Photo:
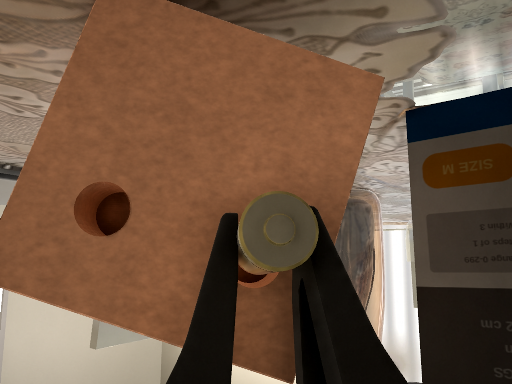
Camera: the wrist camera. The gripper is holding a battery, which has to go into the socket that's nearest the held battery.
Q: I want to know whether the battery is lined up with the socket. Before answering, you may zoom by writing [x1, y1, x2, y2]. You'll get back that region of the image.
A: [180, 210, 300, 330]
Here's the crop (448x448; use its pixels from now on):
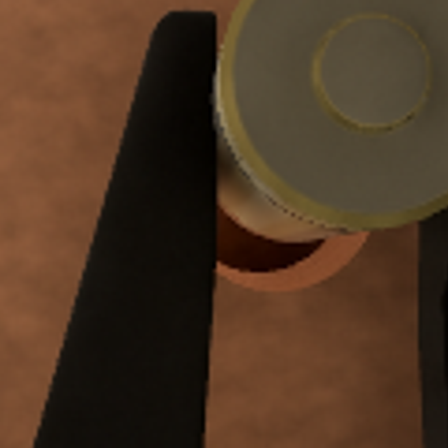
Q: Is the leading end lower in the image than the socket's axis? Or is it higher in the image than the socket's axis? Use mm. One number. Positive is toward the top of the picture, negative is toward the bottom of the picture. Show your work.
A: Leading end at [292, 148], socket at [277, 187]
Gap along the axis ≈ 3.8 mm
Pushed straight in, it lands at [288, 148]
Its miss has a component of 38.8 px toward the top of the picture
Scale that way ≈ 12.81 px/mm
Offset = 38.8 / 12.81 = 3.0 mm
=> 3.0
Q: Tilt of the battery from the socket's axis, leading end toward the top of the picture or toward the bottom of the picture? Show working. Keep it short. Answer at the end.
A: Leading end at [292, 148]
50 mm back along its center line: [374, 70]
If it were straight, that would be at [383, 137]
The difference has a component of 67.1 px toward the top of the picture
At about 21.89 px/mm, that's 67.1 / 21.89 = 3.1 mm
Its tail end leans asin(3.1 / 50) = 4° that way, so its leading end points toward the bottom of the picture
=> down
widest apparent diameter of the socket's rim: 207 px
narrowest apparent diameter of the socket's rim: 202 px
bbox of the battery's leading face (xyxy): [200, 56, 383, 241]
